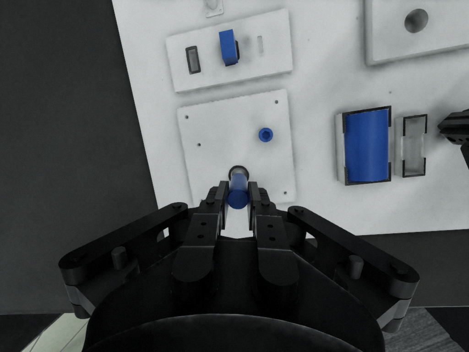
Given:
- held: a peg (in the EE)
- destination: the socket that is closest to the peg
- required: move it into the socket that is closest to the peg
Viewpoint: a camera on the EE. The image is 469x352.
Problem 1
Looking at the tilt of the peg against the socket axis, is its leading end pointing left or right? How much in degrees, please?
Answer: Left, 6°
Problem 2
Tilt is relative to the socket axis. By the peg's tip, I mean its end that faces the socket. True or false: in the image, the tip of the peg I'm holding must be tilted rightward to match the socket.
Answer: True
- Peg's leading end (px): (238, 180)
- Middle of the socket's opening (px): (238, 175)
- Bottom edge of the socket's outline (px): (238, 183)
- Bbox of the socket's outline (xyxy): [230, 167, 246, 183]
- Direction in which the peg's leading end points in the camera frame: [0.04, -0.25, 0.97]
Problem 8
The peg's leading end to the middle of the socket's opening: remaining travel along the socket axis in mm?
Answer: Hard to tell from nearly end-on: probably 6 to 28 mm. A look from the side would settle it.
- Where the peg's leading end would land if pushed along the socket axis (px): (240, 178)
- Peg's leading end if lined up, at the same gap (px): (237, 178)
